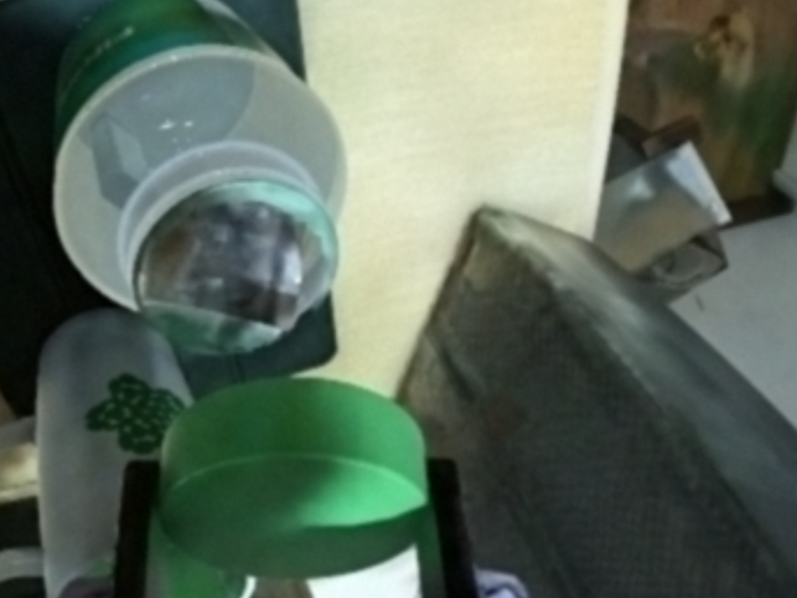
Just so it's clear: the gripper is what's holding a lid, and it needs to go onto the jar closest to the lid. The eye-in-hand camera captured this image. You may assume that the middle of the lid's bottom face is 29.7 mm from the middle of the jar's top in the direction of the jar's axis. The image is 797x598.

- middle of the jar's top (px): (238, 276)
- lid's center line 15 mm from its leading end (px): (294, 516)
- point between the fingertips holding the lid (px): (294, 459)
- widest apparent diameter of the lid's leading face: 261 px
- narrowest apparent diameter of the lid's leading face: 143 px
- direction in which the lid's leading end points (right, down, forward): [-0.04, -0.83, 0.55]
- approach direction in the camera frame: [-0.34, -0.73, 0.60]
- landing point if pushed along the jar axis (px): (259, 373)

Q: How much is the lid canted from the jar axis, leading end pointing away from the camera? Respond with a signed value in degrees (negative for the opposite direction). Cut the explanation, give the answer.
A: -2

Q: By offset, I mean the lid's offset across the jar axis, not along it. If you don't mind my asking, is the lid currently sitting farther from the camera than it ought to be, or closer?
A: farther

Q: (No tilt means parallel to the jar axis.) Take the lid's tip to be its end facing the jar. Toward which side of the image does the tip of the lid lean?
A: Right

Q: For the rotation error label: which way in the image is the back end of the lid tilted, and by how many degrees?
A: Left, 18°
